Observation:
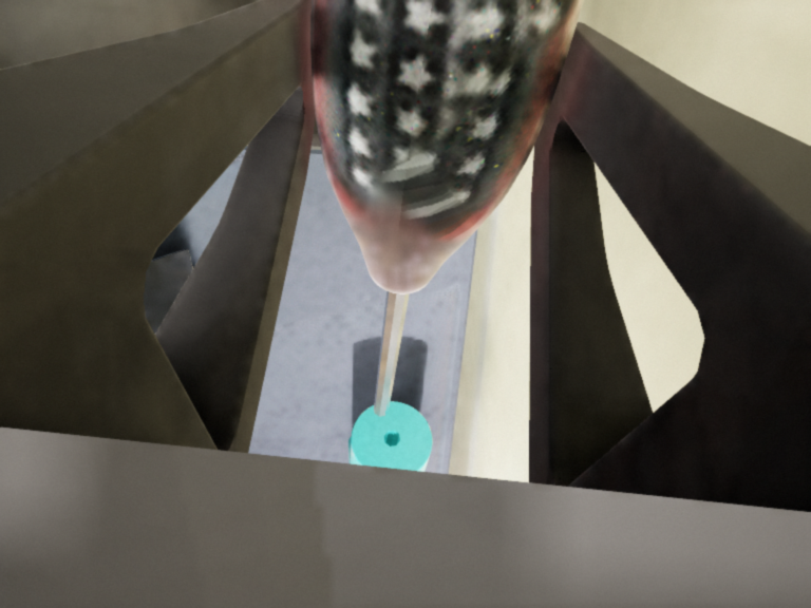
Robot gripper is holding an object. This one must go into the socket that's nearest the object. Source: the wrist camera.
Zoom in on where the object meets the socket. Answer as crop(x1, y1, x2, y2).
crop(330, 350, 440, 460)
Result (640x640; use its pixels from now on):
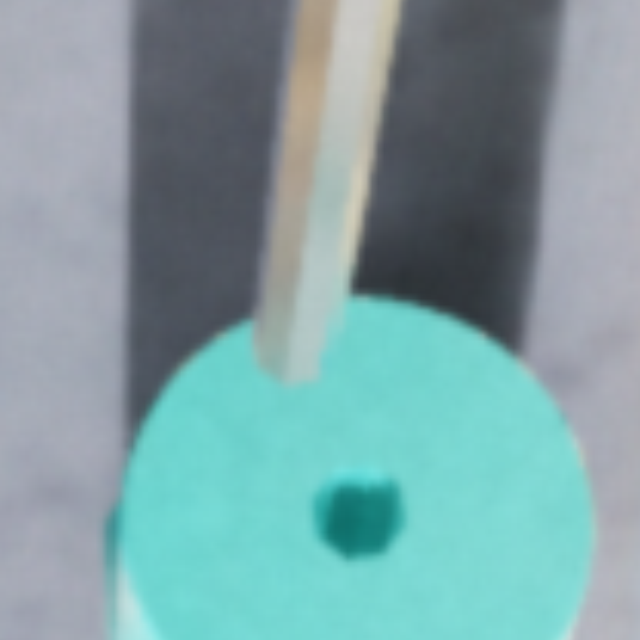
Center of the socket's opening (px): (358, 512)

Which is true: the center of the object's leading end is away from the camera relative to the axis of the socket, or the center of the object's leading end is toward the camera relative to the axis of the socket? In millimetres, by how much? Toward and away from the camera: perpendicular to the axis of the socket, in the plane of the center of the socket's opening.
Toward, 1.7 mm

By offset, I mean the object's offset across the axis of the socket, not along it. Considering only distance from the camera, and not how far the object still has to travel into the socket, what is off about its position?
It is too close to the camera

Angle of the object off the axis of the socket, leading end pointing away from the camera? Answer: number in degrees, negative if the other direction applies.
4

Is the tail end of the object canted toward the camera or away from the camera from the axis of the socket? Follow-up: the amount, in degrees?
Toward, 4 degrees
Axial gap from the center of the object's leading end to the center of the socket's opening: 26.8 mm
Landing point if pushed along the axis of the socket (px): (273, 523)

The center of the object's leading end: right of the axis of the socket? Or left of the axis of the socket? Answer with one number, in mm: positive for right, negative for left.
-5.4

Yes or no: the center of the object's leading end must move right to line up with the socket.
Yes
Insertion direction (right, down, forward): [-0.08, 0.57, 0.82]
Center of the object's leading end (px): (294, 350)
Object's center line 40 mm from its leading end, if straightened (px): (335, 9)
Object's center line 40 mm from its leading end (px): (337, 57)

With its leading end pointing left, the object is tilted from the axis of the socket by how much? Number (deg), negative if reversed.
1
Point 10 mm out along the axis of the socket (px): (369, 451)
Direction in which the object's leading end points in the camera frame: [-0.09, 0.51, 0.85]
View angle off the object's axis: 21 degrees
